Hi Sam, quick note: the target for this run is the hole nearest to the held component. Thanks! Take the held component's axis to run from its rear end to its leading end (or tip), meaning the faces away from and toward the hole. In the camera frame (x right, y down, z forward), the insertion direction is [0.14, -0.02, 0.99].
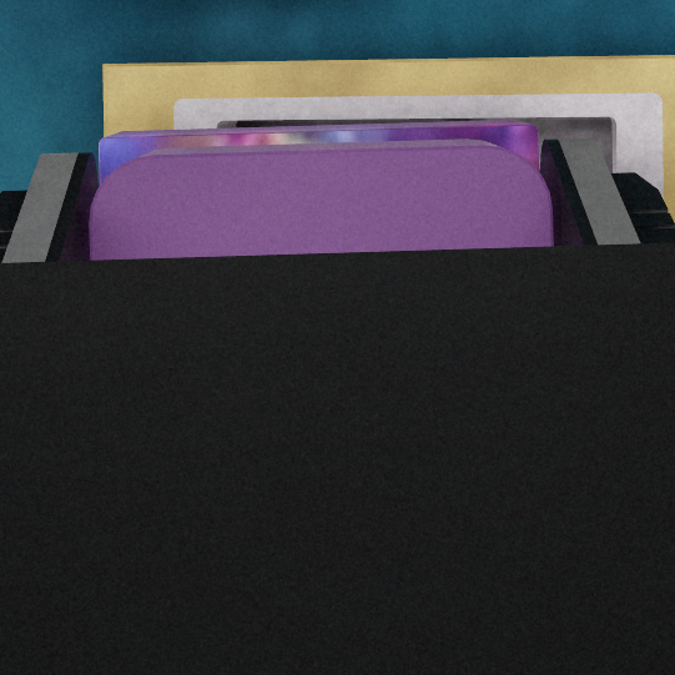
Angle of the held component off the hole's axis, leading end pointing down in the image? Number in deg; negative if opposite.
0
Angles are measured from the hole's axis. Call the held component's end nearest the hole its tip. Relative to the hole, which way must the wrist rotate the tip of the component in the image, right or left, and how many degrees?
Right, 9 degrees
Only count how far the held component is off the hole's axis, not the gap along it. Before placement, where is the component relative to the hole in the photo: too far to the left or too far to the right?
It's too far to the left.
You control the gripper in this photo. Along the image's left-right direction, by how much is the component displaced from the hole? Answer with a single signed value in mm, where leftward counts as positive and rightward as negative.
+14 mm
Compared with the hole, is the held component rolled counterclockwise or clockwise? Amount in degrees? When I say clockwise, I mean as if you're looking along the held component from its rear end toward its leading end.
Counterclockwise, 1°
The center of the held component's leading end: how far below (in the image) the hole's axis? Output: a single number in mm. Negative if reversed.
0
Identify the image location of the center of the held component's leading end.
(320, 227)
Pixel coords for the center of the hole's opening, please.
(413, 221)
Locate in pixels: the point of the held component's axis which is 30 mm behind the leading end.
(321, 250)
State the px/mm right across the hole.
6.4
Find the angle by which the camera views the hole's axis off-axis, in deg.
7°
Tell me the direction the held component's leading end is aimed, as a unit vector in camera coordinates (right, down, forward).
[-0.01, -0.03, 1.00]
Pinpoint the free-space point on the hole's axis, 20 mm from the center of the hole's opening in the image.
(400, 234)
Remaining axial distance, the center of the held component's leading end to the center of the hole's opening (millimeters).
Can't tell exactly from nearly end-on: probably 0 to 18 mm. A side view would help.
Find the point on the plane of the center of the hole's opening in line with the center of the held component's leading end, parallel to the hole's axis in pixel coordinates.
(328, 222)
